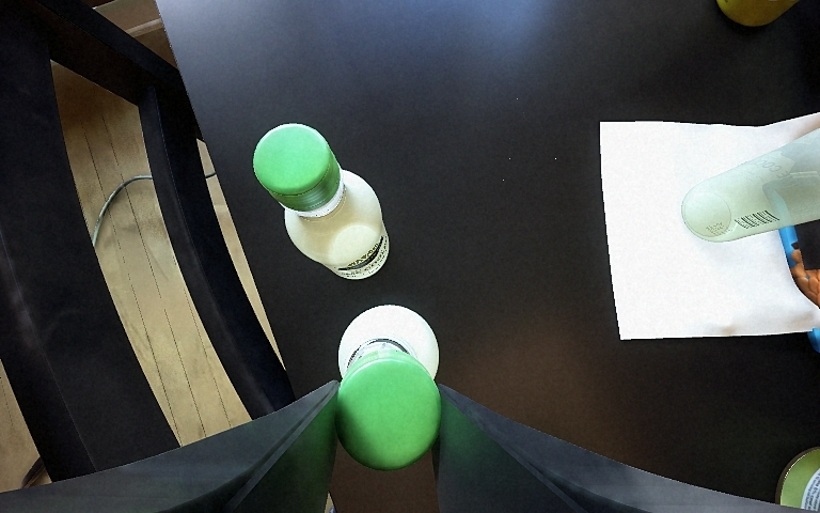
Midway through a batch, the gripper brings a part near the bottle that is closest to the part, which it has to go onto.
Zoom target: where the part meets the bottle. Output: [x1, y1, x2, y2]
[300, 320, 460, 480]
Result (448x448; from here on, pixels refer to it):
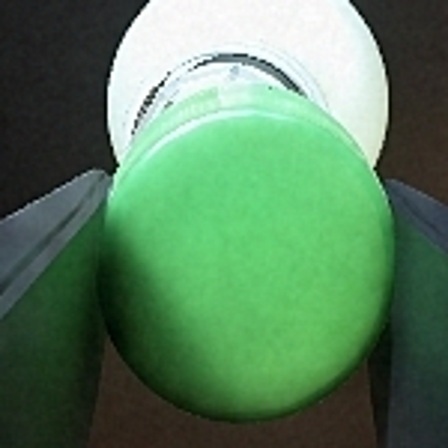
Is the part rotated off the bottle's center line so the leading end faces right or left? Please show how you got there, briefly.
Leading end at (243, 218)
10 mm back along its center line: (246, 243)
If it were straight, that would be at (237, 243)
The difference has a component of 9.5 px right
At about 11.52 px/mm, that's 9.5 / 11.52 = 0.8 mm
Its back end leans asin(0.8 / 10) = 5° that way, so its leading end points left
Answer: left
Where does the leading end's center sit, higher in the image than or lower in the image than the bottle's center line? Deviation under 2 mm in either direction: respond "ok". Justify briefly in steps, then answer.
Leading end at (243, 218), bottle at (216, 169)
Gap along the axis ≈ 11.1 mm
Pushed straight on, it lands at (248, 196)
Its miss has a component of 27.1 px down in the image
Scale that way ≈ 9.74 px/mm
Offset = 27.1 / 9.74 = 2.8 mm
Answer: lower
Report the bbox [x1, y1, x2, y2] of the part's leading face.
[108, 82, 374, 358]
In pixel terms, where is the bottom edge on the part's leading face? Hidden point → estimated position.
(241, 360)
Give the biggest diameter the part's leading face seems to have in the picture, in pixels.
279 px
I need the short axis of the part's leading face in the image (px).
264 px
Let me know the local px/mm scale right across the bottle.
9.4
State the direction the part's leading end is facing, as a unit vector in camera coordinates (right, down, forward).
[-0.09, 0.15, 0.99]
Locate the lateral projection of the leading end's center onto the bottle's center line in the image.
(207, 188)
